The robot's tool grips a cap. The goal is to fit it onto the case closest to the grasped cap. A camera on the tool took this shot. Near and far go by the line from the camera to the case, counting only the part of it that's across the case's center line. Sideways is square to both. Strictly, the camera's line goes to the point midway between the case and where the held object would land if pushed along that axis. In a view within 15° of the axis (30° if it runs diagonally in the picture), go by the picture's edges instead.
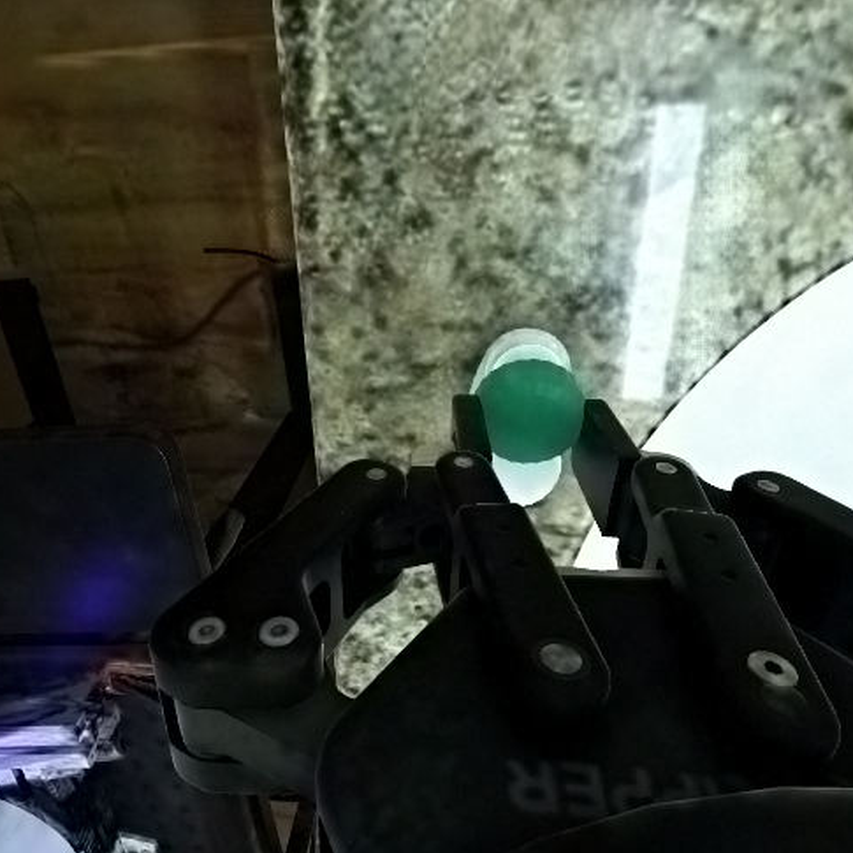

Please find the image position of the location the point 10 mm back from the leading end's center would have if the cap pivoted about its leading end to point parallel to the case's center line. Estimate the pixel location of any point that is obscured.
(531, 419)
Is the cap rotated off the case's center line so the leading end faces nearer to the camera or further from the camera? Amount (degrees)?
13° nearer
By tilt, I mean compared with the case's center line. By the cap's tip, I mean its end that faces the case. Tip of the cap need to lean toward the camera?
No
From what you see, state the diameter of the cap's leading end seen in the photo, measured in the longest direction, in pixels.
114
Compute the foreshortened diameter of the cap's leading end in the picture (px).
90
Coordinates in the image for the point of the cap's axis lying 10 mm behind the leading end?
(530, 427)
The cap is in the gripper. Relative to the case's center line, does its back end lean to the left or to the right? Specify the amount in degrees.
6° left
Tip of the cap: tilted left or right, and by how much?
Right by 6°
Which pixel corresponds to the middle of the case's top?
(528, 380)
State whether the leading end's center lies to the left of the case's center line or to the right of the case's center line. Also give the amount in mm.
2.5 mm left
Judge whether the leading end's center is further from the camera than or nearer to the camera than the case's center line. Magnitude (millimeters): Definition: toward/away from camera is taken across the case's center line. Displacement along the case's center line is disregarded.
1.8 mm nearer
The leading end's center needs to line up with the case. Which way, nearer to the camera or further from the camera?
further
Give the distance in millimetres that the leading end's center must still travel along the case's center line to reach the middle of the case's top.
24.0 mm
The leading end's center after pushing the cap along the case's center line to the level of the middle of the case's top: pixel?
(519, 377)
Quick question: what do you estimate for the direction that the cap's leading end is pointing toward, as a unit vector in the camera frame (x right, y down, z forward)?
[0.08, -0.60, 0.79]
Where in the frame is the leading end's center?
(527, 405)
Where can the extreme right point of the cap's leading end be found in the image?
(583, 391)
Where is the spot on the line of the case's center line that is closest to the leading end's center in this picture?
(537, 408)
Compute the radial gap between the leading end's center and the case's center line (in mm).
3.0
